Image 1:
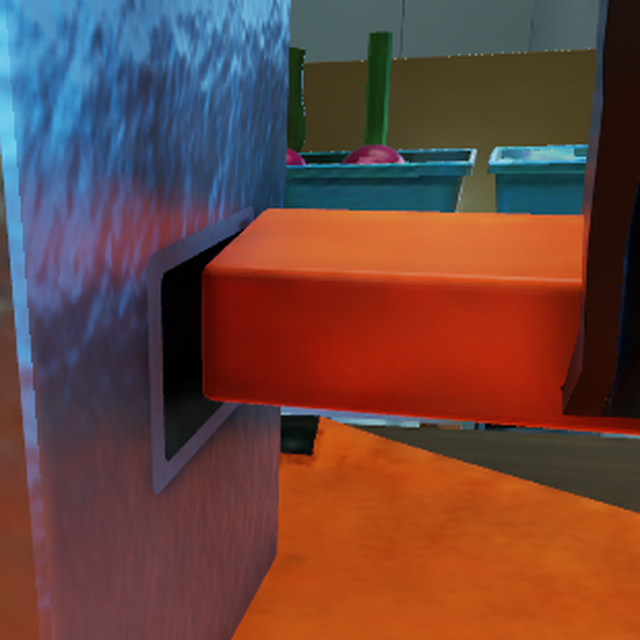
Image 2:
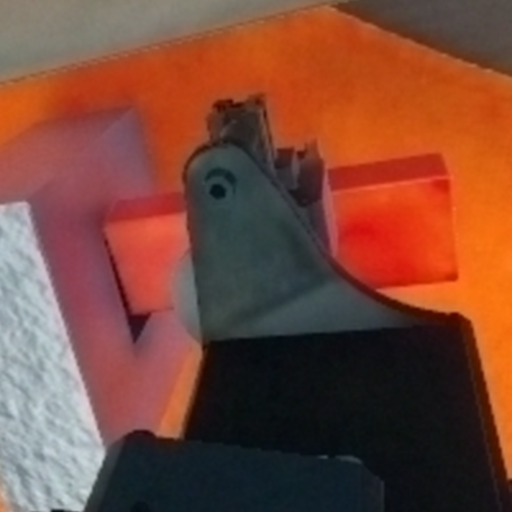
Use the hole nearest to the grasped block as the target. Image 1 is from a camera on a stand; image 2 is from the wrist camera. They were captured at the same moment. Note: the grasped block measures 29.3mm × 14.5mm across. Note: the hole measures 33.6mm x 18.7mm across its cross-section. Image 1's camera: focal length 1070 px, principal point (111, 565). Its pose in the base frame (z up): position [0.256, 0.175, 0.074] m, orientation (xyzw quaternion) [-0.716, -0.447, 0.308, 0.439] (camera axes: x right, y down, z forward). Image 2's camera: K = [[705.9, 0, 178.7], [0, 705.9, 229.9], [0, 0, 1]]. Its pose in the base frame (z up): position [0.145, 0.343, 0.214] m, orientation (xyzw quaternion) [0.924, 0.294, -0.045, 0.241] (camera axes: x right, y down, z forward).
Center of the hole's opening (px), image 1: (209, 335)
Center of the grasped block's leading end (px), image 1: (233, 298)
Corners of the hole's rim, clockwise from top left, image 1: (160, 274), (246, 227), (245, 380), (165, 465)
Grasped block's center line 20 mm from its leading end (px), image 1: (412, 307)
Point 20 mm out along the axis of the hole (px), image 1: (395, 342)
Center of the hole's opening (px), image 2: (129, 278)
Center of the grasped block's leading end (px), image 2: (122, 257)
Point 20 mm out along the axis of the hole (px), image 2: (196, 271)
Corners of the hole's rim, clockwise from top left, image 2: (124, 211), (151, 312), (134, 346), (103, 238)
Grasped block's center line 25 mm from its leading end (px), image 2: (209, 246)
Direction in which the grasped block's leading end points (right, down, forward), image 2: [-0.95, 0.13, 0.27]
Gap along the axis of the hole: 0.7 mm
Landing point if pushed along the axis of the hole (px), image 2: (119, 258)
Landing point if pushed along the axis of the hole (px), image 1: (227, 297)

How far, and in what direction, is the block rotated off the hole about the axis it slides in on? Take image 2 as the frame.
5 degrees counterclockwise

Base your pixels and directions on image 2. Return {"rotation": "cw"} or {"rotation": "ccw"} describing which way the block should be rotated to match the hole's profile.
{"rotation": "cw"}

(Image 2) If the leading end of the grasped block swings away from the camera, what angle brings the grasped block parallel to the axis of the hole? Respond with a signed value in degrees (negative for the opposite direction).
1

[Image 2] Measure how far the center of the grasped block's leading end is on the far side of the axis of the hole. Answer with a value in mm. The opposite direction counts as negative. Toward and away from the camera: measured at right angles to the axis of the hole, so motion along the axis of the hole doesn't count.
-5.7

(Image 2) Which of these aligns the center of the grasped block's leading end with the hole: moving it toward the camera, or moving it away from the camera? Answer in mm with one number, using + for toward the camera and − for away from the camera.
-5.7

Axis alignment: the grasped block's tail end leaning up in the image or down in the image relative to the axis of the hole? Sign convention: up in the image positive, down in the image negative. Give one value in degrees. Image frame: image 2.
1
